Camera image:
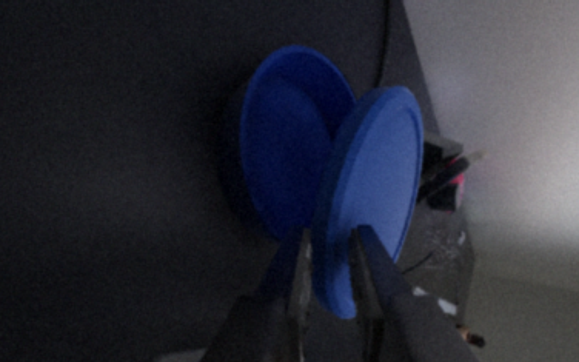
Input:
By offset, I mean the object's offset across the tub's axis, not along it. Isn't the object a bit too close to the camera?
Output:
No
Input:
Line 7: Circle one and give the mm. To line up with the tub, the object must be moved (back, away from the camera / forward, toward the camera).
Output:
Forward, toward the camera, 5 mm
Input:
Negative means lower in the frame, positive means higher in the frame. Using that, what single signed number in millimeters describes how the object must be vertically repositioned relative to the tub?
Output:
+22 mm
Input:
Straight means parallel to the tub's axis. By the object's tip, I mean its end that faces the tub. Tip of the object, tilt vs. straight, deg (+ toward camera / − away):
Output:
5°
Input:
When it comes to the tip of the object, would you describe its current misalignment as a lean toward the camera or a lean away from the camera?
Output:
Toward
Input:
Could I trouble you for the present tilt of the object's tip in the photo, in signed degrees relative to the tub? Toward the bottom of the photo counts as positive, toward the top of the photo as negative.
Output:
-8°
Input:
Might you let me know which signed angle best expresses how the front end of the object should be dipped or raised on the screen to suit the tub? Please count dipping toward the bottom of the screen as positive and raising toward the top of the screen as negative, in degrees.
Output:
+8°
